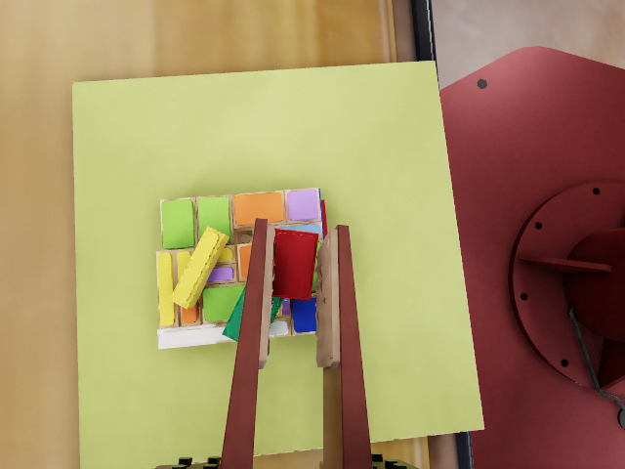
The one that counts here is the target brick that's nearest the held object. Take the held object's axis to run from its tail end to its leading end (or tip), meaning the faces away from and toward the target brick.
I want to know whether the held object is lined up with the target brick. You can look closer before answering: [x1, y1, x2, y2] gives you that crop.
[120, 110, 440, 430]
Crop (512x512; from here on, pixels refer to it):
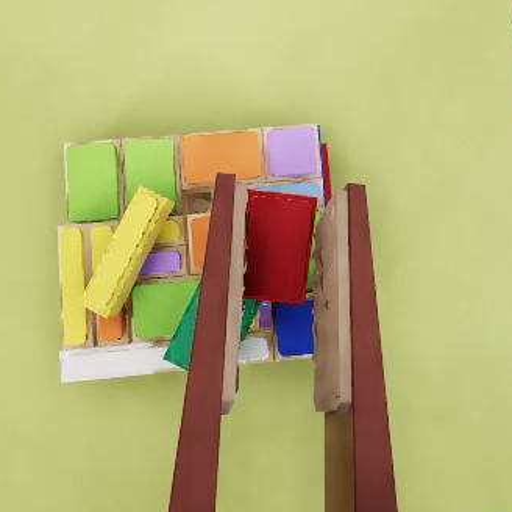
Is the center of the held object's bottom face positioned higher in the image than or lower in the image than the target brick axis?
Higher
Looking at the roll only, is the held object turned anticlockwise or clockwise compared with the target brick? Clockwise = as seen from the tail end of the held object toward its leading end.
Anticlockwise
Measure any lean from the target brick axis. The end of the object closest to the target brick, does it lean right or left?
It leans left.
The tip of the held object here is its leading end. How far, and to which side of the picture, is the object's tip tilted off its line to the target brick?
5.8° to the left
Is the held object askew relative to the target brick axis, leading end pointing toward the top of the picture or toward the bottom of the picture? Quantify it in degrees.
Up, 9.6°
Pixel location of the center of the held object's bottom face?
(272, 241)
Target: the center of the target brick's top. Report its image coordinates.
(220, 312)
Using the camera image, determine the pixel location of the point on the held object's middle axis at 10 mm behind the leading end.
(275, 247)
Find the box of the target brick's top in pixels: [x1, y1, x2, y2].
[166, 243, 273, 383]
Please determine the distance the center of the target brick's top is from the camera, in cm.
14.2 cm
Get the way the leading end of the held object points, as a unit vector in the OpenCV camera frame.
[-0.14, -0.06, 0.99]
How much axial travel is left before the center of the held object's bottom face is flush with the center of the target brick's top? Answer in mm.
Can't tell exactly when looking along the axis: about 0 to 13 mm. A look from the side would help.
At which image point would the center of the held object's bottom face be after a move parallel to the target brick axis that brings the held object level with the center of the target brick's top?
(272, 242)
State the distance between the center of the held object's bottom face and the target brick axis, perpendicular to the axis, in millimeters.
20.6 mm
